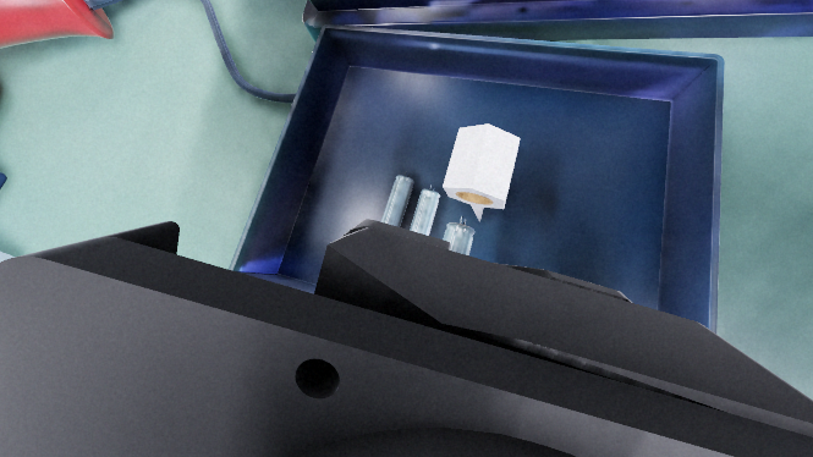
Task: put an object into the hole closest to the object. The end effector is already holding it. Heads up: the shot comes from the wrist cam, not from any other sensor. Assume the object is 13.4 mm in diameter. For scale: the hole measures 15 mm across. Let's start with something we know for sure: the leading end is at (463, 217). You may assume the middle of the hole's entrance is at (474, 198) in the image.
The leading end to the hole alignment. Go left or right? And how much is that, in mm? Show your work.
Leading end at (463, 217), hole at (474, 198)
Gap along the axis ≈ 9.4 mm
Pushed straight in, it lands at (468, 198)
Its miss has a component of 5.2 px left
Scale that way ≈ 2.1 px/mm
Offset = 5.2 / 2.1 = 2.5 mm
Final answer: Right, 2.5 mm
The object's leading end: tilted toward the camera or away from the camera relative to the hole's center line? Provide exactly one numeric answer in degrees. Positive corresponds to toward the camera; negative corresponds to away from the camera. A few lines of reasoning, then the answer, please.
If it were straight, the object would be seen about 80° from end-on
It's seen about 81° from end-on
Its rear end leans 81 - 80 = 1° away from the camera, so its leading end points toward the camera
Final answer: 1
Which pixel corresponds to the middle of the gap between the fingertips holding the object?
(450, 269)
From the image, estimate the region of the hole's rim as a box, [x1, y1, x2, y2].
[458, 192, 489, 203]
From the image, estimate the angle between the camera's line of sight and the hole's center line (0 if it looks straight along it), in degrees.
76°
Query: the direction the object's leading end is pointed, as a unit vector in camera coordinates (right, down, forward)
[0.27, -0.95, 0.18]
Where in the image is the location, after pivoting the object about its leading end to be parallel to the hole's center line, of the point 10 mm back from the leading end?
(458, 237)
